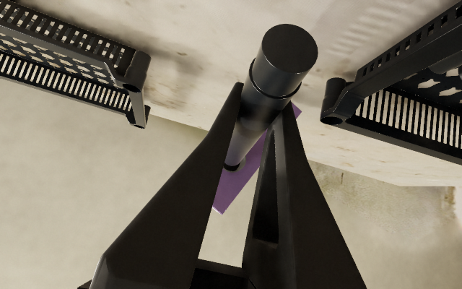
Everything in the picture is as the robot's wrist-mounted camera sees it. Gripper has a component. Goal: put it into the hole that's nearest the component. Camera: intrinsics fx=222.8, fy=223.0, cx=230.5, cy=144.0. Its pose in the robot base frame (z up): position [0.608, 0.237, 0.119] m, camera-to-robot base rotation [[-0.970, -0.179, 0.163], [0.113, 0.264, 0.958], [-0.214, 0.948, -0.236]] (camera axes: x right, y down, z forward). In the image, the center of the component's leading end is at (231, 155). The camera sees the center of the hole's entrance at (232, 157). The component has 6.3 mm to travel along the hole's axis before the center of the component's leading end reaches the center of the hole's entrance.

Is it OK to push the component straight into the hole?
No. Swing the component's tail end 6 deg to the right and 4 deg toward the bottom of the picture, pivoting on its leading end. Then guide it straight in.
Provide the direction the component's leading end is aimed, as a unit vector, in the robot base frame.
[0.22, 0.98, 0.04]
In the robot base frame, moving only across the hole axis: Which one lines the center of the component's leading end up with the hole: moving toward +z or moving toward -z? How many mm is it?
0 mm
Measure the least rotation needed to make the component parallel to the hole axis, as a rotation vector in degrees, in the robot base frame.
[-2, 1, -7]
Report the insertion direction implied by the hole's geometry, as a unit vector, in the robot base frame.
[0.33, 0.94, 0.00]
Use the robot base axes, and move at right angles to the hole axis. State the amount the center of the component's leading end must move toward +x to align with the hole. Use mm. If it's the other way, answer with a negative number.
-2
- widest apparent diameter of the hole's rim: 27 px
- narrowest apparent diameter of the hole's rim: 25 px
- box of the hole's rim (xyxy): [219, 144, 245, 171]
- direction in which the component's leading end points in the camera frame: [-0.11, 0.26, 0.96]
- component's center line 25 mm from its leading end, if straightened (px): (239, 151)
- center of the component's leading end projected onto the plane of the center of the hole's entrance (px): (230, 156)
